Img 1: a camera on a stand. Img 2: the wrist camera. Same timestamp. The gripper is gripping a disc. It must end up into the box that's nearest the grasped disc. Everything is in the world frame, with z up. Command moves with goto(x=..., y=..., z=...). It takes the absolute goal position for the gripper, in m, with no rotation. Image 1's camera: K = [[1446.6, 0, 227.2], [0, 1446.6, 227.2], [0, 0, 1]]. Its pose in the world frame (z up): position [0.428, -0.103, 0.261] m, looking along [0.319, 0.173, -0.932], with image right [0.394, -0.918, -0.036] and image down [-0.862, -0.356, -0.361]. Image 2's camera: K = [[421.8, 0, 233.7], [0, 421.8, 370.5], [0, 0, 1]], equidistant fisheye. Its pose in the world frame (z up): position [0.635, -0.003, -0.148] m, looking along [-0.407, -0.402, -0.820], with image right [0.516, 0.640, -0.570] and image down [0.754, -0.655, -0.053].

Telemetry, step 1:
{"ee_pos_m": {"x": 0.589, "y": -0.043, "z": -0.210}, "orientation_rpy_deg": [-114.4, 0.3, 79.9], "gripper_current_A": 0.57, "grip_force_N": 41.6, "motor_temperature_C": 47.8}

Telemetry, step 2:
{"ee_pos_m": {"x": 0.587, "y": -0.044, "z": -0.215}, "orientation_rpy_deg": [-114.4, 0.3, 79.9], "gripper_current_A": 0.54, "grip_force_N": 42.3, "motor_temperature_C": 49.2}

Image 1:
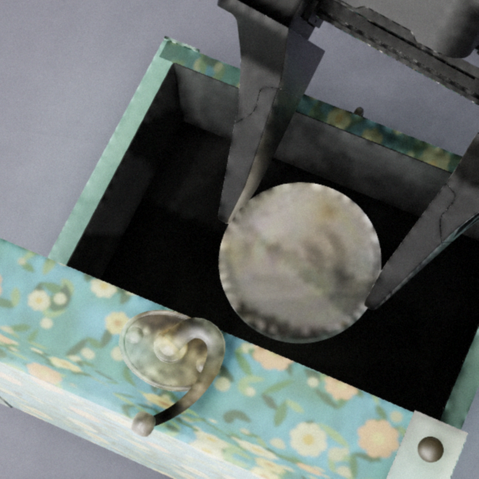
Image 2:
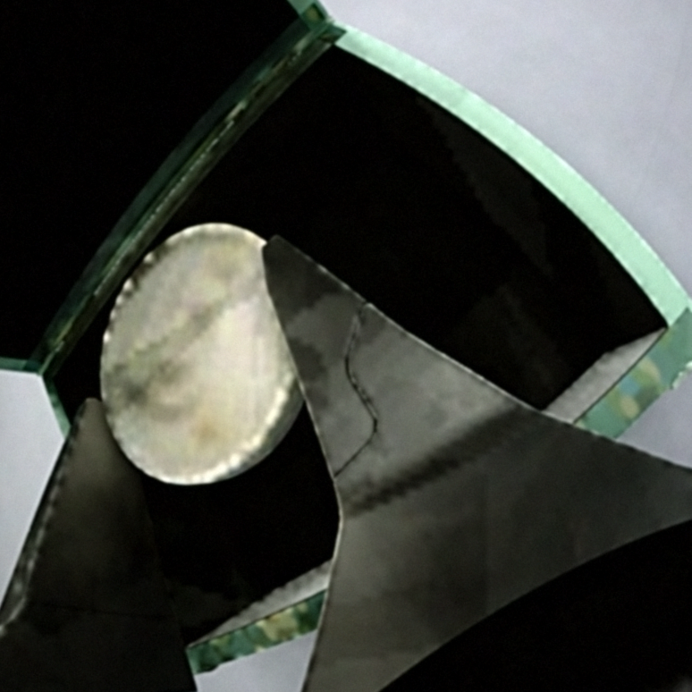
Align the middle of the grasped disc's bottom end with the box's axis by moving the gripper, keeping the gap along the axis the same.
goto(x=0.594, y=-0.038, z=-0.215)

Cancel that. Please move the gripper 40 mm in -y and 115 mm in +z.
goto(x=0.587, y=-0.084, z=-0.100)

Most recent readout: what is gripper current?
0.54 A
